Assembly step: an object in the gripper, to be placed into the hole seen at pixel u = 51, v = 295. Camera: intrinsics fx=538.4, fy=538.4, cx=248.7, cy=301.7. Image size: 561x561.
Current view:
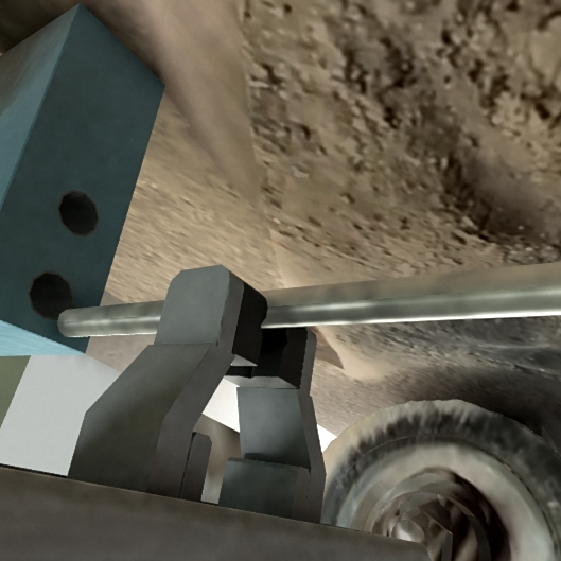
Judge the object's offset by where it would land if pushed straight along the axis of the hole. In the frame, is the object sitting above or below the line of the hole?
Below
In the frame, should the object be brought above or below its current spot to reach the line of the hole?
Above
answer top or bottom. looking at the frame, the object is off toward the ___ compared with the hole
bottom
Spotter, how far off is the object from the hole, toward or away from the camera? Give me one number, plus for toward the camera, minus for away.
-5 mm
